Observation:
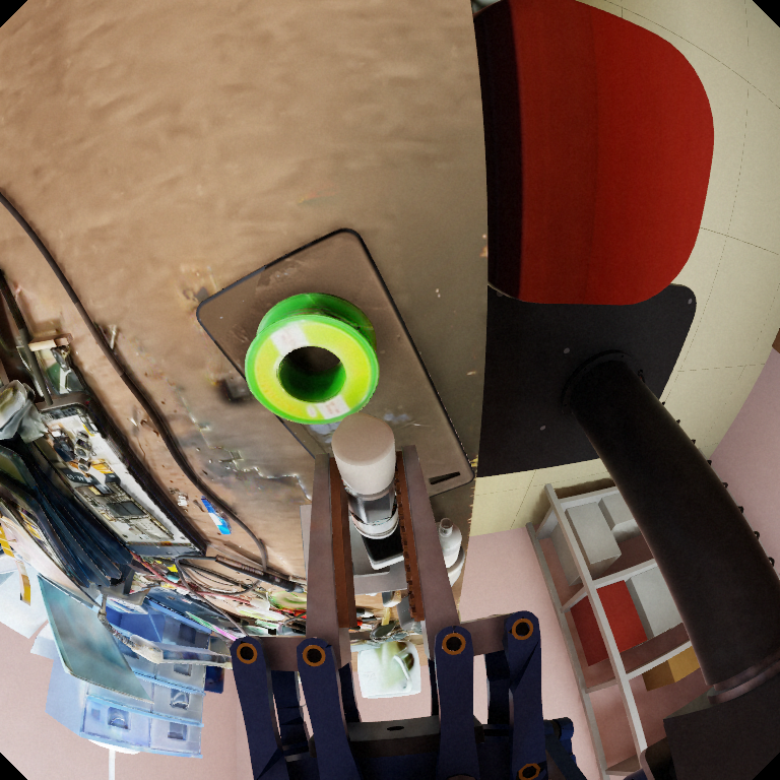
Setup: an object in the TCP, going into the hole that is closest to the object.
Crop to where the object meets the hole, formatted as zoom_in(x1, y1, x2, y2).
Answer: zoom_in(220, 380, 510, 670)
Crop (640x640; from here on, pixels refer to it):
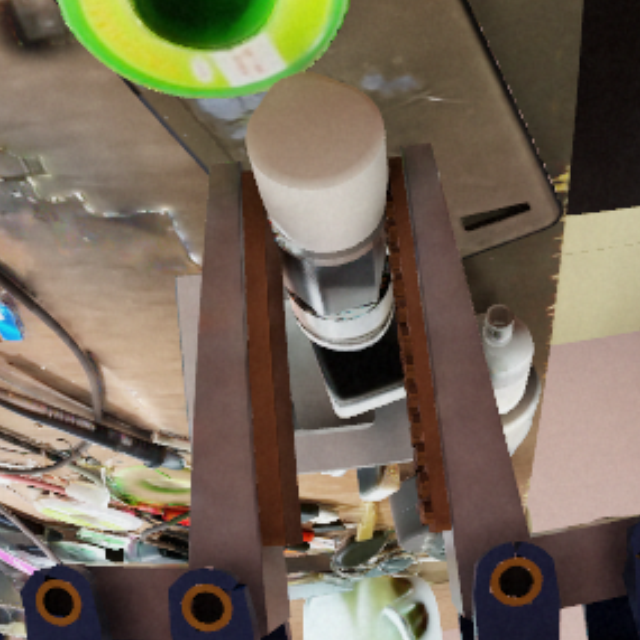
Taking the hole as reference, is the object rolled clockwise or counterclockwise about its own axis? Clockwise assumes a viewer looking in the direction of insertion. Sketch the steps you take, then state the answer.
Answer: Across its leading end, its midline runs from (318, 366) to (401, 338)
Matched to the hole, that would run from (316, 358) to (404, 347)
So it's rolled about 13° counterclockwise
Answer: Counterclockwise
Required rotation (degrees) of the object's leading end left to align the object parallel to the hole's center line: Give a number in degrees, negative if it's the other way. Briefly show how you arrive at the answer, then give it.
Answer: Leading end at (360, 353)
50 mm back along its center line: (341, 238)
If it were straight, that would be at (344, 334)
The difference has a component of 4.9 px left
At about 6.8 px/mm, that's 4.9 / 6.8 = 0.7 mm
Its tail end leans asin(0.7 / 50) = 1° that way, so its leading end points right
Answer: 1
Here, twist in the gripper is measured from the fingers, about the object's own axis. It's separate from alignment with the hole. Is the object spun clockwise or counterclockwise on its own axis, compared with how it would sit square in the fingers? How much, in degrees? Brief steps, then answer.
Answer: Across its leading end, its midline runs from (318, 366) to (401, 338)
Square in the fingers, that would run from (316, 357) to (404, 348)
So it's rolled about 14° counterclockwise
Answer: Counterclockwise, 14°
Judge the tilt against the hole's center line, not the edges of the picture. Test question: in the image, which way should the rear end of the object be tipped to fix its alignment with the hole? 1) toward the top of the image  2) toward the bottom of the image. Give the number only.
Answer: 2
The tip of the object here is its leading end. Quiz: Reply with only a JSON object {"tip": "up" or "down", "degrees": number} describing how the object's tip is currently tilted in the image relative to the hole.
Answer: {"tip": "down", "degrees": 17}
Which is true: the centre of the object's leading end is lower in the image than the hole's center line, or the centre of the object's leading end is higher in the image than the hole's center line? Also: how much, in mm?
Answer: Higher, 2.4 mm
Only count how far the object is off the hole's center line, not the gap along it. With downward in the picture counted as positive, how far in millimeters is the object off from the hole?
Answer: -2.4 mm
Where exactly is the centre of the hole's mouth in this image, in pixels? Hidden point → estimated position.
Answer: (317, 365)
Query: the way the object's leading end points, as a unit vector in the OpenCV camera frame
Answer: [0.04, 0.69, 0.72]
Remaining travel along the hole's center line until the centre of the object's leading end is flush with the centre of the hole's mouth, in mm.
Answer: Unclear when looking along the axis: probably 1 to 20 mm. A look from the side would settle it.
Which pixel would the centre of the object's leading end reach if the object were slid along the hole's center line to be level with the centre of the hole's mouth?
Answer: (361, 354)
